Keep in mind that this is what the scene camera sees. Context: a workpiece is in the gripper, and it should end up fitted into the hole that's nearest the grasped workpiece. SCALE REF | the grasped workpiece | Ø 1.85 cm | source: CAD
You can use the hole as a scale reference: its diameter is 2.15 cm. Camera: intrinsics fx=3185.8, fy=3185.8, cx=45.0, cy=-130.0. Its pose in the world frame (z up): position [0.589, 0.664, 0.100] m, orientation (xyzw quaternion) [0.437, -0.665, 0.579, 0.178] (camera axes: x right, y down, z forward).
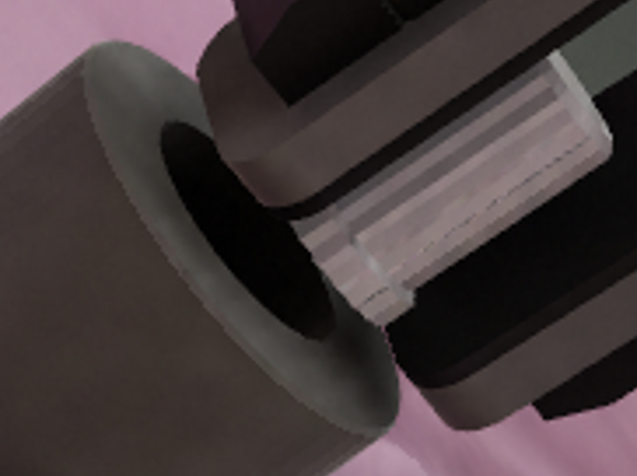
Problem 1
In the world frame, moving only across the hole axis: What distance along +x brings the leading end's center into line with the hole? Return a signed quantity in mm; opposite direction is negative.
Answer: 3.2

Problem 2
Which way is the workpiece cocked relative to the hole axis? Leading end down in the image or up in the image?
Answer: up

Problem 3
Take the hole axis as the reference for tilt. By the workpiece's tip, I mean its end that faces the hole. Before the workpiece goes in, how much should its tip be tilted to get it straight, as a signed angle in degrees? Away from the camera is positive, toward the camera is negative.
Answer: +6.4°

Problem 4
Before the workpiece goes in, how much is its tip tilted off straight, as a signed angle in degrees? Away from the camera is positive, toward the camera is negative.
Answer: -6.4°

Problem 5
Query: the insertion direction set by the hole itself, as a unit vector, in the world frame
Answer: [0.00, 0.00, -1.00]

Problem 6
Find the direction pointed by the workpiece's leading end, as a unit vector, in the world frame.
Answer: [0.04, 0.12, -0.99]
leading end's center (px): [315, 228]
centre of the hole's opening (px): [248, 229]
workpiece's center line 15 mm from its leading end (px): [471, 122]
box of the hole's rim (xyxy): [159, 120, 336, 342]
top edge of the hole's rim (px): [165, 121]
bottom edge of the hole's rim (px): [331, 338]
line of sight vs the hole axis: 73.4°
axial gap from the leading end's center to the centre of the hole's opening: 4.7 mm
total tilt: 7.1°
